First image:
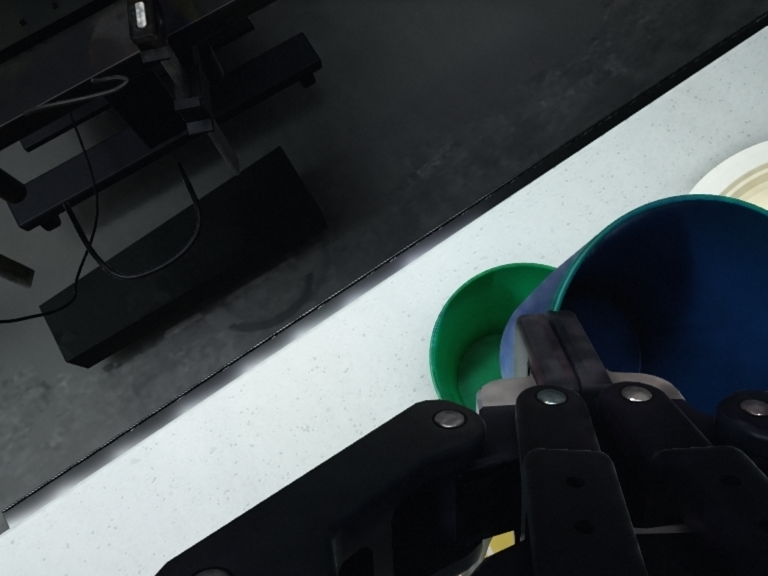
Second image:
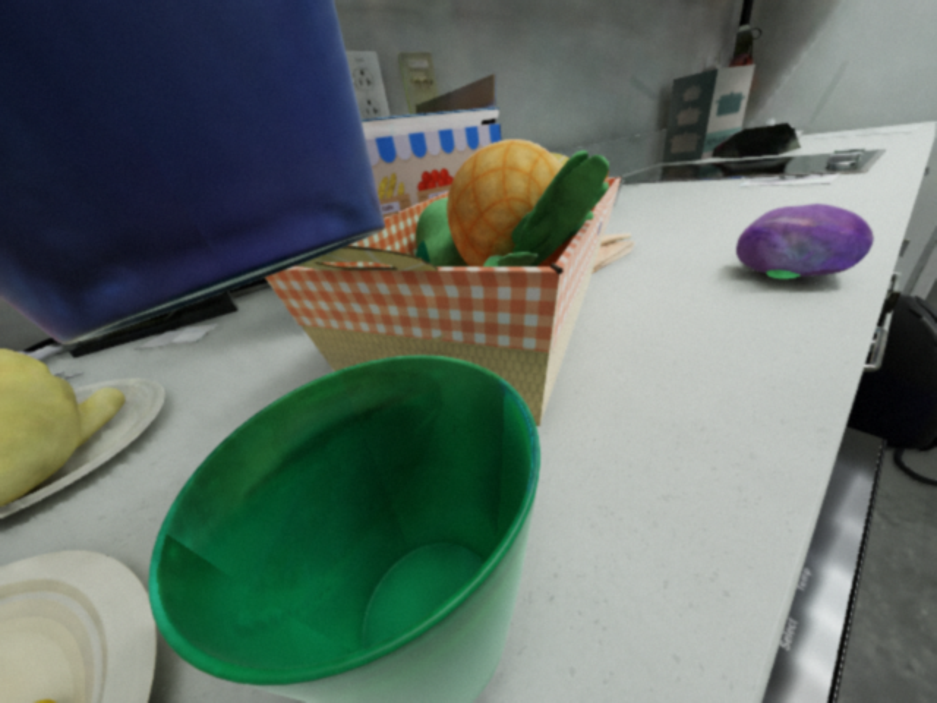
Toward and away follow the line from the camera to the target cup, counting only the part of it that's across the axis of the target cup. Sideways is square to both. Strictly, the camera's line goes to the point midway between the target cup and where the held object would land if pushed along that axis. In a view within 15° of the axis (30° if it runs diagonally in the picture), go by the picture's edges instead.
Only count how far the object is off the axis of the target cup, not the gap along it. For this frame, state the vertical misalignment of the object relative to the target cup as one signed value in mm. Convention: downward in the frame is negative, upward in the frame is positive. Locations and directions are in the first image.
-6.1 mm
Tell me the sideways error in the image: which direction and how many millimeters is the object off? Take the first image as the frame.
Right, 8.6 mm
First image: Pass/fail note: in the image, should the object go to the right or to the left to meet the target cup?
To the left
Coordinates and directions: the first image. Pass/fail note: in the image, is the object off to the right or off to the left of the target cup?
Off to the right
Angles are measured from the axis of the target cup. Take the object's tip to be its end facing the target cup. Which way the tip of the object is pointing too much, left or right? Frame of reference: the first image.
It points too much to the left.
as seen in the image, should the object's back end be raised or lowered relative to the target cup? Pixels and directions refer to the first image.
it should be raised.
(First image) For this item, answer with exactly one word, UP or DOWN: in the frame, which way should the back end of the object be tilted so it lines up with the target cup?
UP
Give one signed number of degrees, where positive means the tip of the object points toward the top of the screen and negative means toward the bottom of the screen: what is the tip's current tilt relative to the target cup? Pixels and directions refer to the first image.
9
